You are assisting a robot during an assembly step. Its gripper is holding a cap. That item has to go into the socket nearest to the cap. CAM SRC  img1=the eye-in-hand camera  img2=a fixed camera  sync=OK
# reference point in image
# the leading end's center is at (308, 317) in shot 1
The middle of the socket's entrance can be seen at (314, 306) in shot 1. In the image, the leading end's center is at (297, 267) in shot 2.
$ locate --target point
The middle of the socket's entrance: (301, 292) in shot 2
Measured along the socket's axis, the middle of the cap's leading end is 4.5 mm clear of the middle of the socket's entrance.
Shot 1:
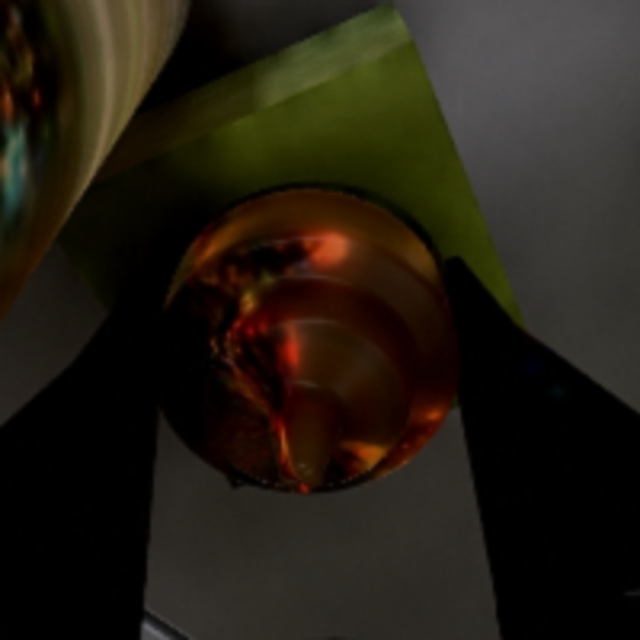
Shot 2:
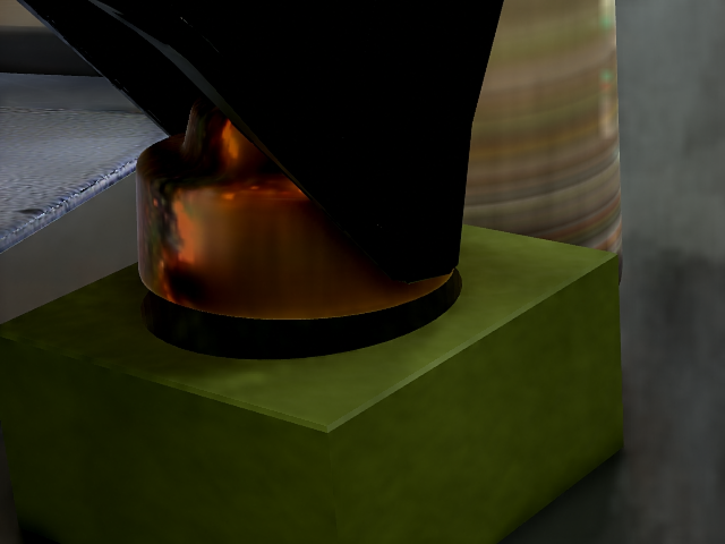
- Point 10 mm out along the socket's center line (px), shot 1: (314, 334)
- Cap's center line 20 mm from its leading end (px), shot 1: (307, 372)
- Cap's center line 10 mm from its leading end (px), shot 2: (296, 214)
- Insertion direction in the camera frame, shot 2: [0.08, 0.93, 0.36]
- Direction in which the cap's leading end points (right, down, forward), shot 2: [0.01, 0.95, 0.32]
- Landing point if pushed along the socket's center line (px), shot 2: (299, 290)
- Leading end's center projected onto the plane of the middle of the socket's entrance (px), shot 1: (308, 305)

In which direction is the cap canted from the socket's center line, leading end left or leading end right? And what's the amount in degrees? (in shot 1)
1° right

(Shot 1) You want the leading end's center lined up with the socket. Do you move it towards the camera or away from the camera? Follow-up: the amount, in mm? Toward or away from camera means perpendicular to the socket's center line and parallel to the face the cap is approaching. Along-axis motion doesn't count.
0.3 mm away

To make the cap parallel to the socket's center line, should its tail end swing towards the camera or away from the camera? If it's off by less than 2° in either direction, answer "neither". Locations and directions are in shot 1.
Away

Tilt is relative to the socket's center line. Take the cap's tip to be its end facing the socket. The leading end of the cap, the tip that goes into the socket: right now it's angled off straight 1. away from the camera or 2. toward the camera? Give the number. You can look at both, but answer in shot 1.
1

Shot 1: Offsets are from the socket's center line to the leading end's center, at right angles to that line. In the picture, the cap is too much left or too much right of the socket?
Too much left
